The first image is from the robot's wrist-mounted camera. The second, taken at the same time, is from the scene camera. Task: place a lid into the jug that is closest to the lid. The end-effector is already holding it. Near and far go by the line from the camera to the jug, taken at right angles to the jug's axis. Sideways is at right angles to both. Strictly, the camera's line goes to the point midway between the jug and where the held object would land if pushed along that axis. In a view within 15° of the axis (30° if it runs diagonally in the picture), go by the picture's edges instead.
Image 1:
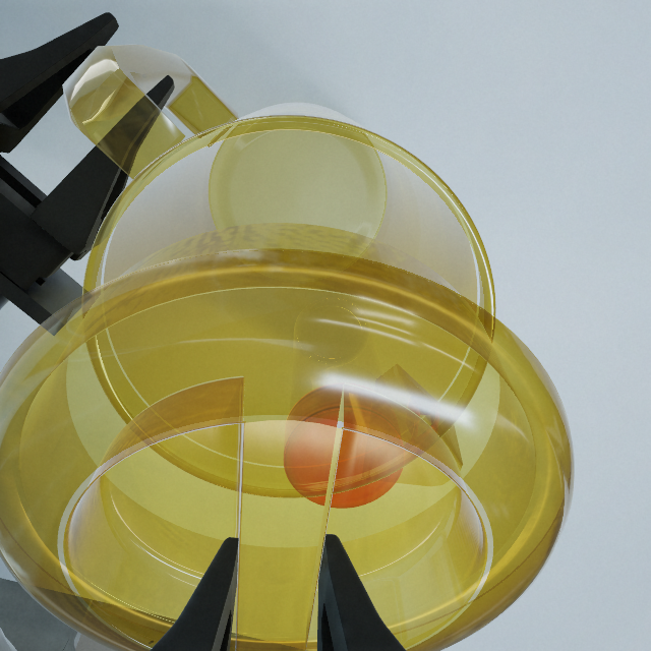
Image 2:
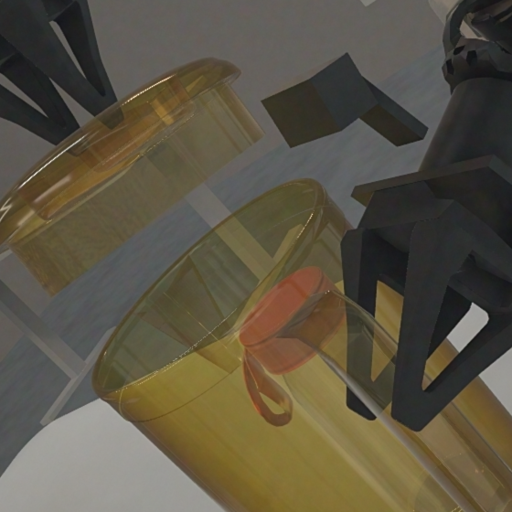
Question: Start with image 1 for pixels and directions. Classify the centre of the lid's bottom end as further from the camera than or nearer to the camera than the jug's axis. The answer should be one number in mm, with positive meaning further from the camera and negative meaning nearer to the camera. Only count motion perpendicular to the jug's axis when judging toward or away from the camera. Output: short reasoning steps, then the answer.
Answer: Image 1: leading end at (286, 418), jug at (291, 334)
Image 2: leading end at (161, 214), jug at (204, 278)
Let g be the gap along the axis, d the offset away from image 1's camera, and s the offset to the right in image 1
s ≈ -0.4 mm
In image 1 it looks 26.3 mm out along the axis: 0.41 g + 0.91 d = 26.3
In image 2 it looks 38.5 mm out along the axis: 0.97 g + 0.22 d + 0.12 s = 38.5
Solving: g = 37.0 mm, d = 12.2 mm
Final answer: 12.2
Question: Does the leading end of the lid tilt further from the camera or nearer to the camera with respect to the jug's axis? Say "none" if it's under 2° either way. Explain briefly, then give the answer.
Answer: If it were straight, the lid would be seen about 33° from end-on
It's seen about 44° from end-on
Its rear end leans 44 - 33 = 11° further from the camera, so its leading end points nearer to the camera
Final answer: Nearer
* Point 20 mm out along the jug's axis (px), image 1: (290, 359)
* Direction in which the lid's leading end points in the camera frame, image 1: [-0.02, -0.56, 0.83]
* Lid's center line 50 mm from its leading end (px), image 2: (98, 134)
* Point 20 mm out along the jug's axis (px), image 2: (177, 250)
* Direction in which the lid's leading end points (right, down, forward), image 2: [0.60, 0.79, 0.09]
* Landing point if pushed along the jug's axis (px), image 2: (210, 266)
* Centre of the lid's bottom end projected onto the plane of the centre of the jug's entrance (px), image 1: (289, 364)
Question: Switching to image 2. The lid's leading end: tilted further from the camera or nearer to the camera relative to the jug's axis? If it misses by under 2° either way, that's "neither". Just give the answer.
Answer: Nearer
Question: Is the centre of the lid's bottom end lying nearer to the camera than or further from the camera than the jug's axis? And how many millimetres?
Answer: Further, 10.5 mm
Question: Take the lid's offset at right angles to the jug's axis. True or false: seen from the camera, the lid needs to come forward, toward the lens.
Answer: True
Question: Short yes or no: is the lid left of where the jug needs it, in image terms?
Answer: No
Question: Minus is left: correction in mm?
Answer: -6.1 mm
